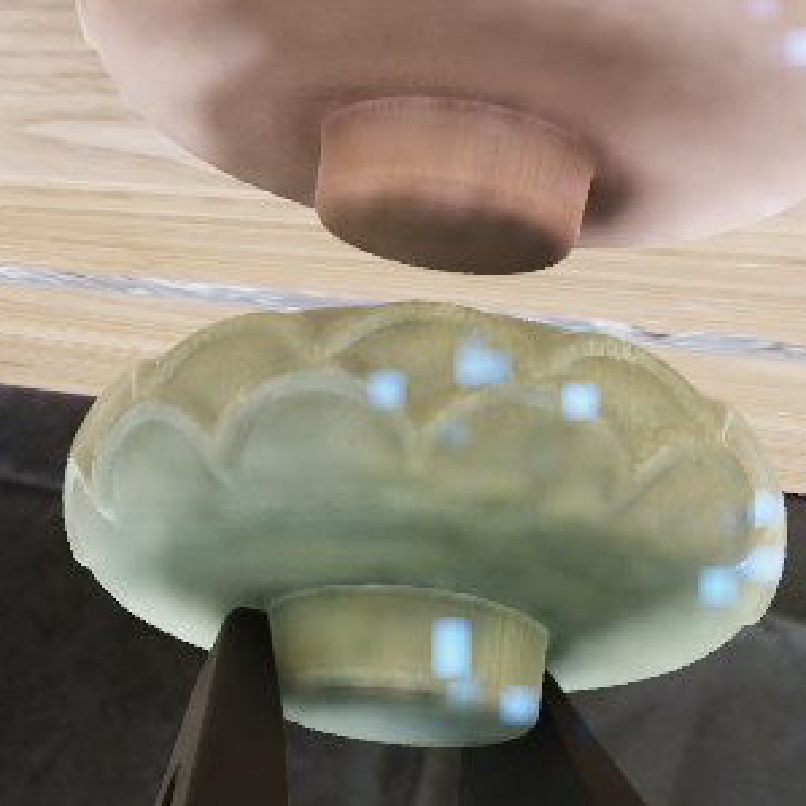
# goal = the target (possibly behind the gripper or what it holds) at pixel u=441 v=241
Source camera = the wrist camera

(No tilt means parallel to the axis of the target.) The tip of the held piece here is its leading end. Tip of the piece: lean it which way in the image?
Right
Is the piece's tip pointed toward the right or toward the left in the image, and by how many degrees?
Toward the left, 4°
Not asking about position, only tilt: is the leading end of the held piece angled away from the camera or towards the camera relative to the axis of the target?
away
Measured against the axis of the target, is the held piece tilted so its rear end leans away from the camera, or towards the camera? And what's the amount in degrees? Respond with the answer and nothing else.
20° towards
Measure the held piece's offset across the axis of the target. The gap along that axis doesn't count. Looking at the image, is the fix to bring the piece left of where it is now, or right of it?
The fix is to bring it left.
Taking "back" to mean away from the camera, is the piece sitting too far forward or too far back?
too far back
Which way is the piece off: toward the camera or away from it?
Away from the camera, 2.3 mm.
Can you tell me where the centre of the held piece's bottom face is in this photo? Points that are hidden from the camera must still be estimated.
(419, 461)
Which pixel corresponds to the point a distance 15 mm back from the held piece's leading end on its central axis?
(406, 603)
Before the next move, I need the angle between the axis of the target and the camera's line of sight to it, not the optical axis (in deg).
74
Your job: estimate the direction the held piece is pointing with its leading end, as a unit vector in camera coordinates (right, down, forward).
[0.11, -0.93, 0.34]
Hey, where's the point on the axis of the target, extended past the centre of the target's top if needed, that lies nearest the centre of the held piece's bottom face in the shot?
(403, 457)
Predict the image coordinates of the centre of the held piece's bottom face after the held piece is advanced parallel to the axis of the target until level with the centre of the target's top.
(456, 250)
